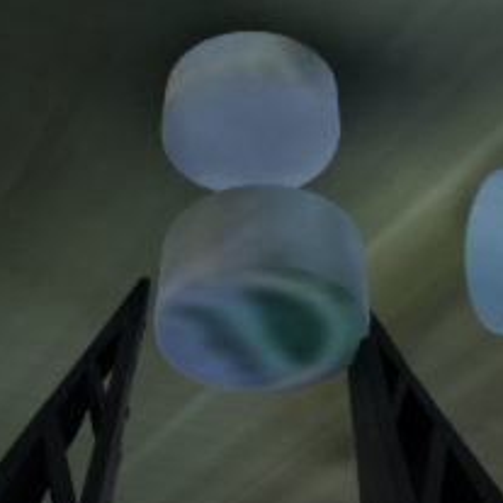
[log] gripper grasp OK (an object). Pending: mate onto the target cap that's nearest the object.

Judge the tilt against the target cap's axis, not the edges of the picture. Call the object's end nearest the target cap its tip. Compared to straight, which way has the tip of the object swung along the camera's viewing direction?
Away from the camera
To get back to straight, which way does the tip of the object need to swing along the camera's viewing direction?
Toward the camera
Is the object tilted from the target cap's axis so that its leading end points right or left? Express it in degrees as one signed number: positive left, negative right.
0
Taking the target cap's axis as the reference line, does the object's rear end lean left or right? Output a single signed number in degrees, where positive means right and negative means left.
0
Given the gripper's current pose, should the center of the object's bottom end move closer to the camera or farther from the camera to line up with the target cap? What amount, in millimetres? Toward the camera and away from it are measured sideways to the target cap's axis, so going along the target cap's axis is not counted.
Closer, 0.2 mm
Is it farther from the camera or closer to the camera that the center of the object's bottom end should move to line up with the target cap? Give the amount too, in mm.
Closer, 0.2 mm
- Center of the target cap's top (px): (250,142)
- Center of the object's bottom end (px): (263,252)
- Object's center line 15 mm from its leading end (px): (262,337)
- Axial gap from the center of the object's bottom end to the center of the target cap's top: 23.4 mm
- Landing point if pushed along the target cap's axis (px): (265,143)
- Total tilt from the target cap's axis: 4°
